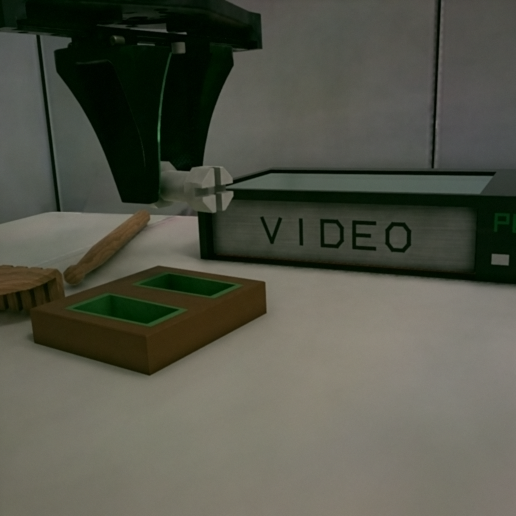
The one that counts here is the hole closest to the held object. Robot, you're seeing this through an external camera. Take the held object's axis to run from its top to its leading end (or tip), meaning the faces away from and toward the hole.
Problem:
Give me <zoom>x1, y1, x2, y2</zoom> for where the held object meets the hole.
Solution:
<zoom>60, 110, 280, 330</zoom>
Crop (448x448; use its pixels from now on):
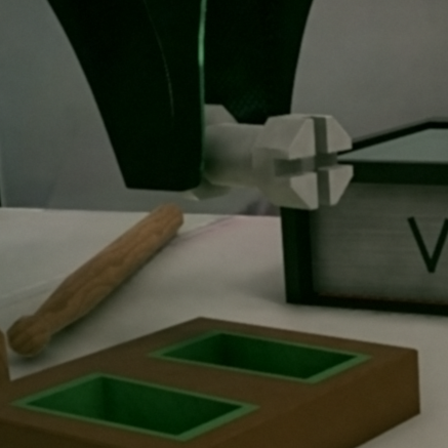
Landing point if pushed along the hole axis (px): [268, 362]
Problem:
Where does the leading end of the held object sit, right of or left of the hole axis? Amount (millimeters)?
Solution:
Right, 2 mm
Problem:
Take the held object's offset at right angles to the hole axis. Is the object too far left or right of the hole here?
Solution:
right
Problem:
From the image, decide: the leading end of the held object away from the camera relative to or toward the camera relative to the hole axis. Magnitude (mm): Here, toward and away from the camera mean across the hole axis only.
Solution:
Toward, 7 mm
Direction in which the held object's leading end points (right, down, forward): [0.04, 0.97, 0.25]
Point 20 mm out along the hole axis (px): [253, 277]
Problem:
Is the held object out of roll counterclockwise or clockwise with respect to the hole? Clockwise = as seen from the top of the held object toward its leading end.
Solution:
Clockwise
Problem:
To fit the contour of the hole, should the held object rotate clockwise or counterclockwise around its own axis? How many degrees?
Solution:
Counterclockwise, 7 degrees
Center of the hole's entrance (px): [259, 355]
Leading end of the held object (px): [257, 202]
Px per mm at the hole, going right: 4.0
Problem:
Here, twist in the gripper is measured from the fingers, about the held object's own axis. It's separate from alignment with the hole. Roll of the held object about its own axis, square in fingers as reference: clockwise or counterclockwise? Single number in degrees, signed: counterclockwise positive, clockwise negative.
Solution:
-7
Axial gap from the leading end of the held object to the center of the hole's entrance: 40 mm
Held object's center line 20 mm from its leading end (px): [251, 118]
